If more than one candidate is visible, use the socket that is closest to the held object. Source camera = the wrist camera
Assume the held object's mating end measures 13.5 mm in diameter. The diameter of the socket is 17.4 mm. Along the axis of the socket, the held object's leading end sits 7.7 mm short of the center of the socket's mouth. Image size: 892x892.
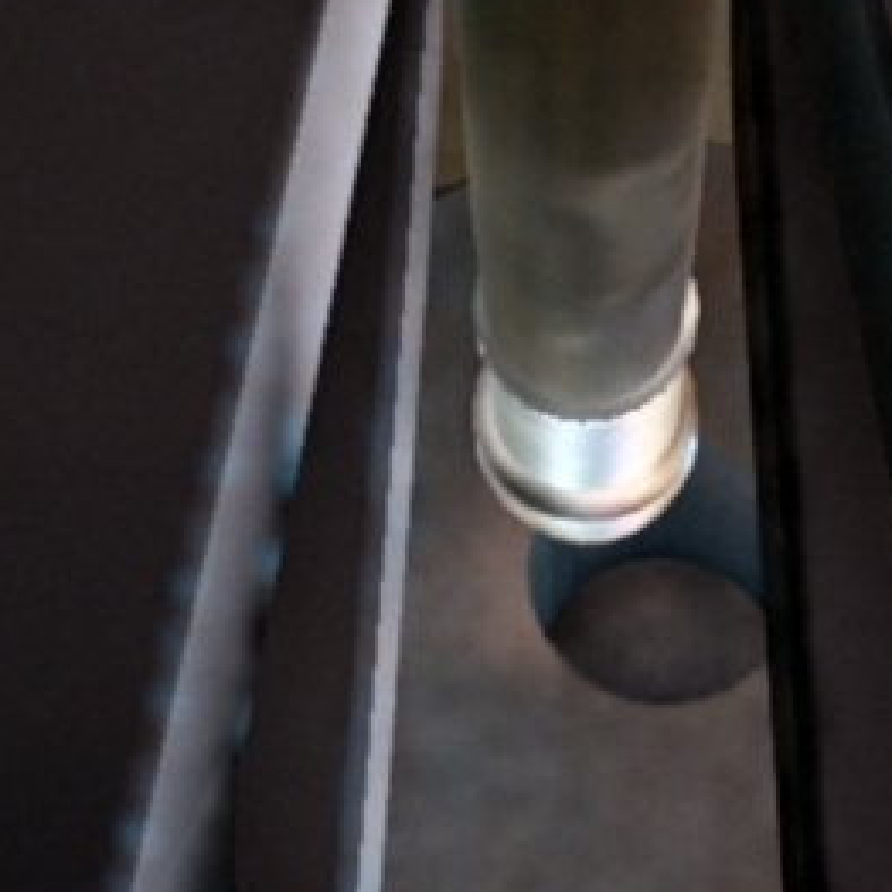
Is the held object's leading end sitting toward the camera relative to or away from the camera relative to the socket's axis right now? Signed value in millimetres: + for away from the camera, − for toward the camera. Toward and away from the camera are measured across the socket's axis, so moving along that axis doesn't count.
5.7
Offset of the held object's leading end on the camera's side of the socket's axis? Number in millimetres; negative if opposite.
-5.7
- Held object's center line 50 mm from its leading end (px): (584, 205)
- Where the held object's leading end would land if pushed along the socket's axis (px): (586, 483)
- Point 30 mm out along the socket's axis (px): (669, 407)
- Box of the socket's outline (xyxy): [525, 438, 801, 706]
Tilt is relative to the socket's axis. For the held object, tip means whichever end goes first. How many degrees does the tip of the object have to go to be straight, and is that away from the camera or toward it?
5.8°, toward the camera
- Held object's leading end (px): (585, 443)
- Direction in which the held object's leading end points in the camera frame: [0.01, 0.37, 0.93]
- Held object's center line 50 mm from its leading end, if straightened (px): (576, 111)
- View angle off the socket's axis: 17.6°
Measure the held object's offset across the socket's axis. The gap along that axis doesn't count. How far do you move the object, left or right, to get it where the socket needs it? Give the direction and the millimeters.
5.0 mm right
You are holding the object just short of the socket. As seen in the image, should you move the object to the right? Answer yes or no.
Yes
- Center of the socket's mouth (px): (663, 570)
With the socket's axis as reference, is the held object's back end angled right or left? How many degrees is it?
Right, 0.5°
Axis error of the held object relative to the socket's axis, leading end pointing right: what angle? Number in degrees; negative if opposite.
-0.5
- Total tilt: 5.9°
